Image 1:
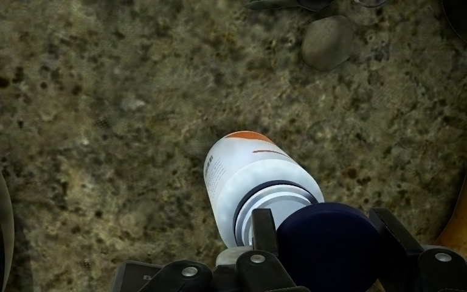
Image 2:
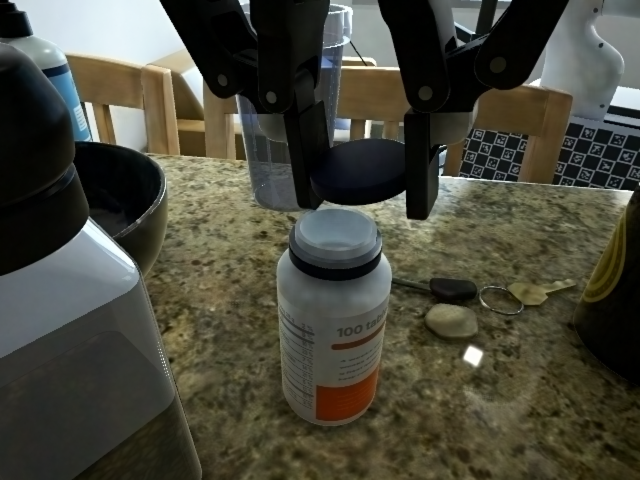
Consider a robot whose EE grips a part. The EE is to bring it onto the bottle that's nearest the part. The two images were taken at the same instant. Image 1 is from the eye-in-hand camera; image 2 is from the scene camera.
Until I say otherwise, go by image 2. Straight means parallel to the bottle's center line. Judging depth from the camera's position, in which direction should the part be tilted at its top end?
Away from the camera's position
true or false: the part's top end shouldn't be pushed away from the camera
false
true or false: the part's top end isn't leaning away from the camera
true
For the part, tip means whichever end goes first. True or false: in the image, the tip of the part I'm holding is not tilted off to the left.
True
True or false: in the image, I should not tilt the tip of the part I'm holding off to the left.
False
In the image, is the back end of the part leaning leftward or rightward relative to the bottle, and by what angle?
Leftward, 11°
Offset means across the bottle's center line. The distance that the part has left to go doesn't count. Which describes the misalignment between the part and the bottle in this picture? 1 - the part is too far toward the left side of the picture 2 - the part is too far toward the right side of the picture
2
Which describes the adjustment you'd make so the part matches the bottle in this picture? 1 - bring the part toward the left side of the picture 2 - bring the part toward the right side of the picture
1
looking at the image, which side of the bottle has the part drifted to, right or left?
right
